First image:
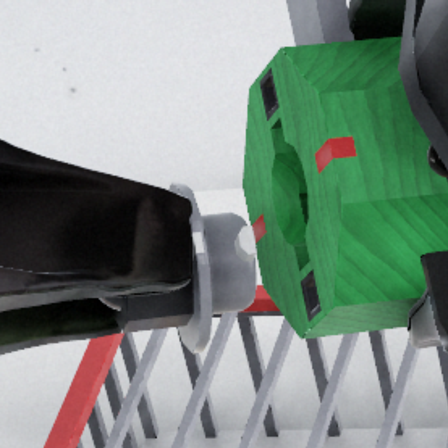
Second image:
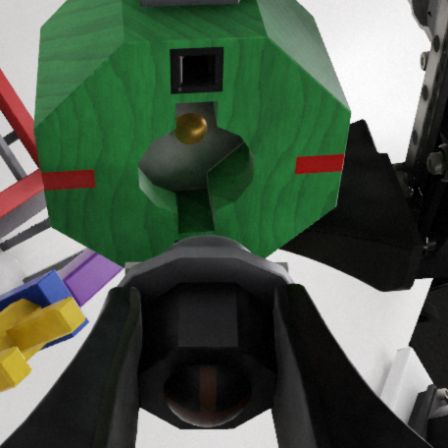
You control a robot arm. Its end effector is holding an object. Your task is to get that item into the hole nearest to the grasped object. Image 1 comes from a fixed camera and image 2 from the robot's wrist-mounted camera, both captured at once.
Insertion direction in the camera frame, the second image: [-0.14, -0.69, 0.71]
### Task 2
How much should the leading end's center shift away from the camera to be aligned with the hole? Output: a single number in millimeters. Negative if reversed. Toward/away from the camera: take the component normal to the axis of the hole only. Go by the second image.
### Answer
-15.6
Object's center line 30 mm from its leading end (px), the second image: x=207, y=382
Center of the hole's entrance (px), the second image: x=197, y=171
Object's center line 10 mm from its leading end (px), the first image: x=205, y=265
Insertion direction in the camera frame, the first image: [0.95, -0.11, 0.29]
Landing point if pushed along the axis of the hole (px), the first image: x=303, y=253
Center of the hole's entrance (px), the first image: x=290, y=193
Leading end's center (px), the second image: x=207, y=269
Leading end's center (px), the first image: x=246, y=260
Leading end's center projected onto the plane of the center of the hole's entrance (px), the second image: x=200, y=222
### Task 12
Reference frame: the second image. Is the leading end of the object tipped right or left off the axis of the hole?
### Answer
Right
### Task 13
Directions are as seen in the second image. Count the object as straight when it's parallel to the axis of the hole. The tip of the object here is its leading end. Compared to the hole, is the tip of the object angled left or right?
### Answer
Right.
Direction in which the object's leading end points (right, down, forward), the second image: [-0.04, -0.67, 0.74]
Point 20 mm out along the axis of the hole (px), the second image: x=207, y=236
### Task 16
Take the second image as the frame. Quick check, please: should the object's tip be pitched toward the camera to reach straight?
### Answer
Yes
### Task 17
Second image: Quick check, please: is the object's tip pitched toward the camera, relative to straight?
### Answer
No
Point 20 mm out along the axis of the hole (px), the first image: x=212, y=202
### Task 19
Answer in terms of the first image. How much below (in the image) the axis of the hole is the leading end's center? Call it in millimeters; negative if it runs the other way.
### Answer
14.9
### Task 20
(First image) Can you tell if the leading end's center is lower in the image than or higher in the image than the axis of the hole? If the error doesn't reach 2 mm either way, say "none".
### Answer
Lower
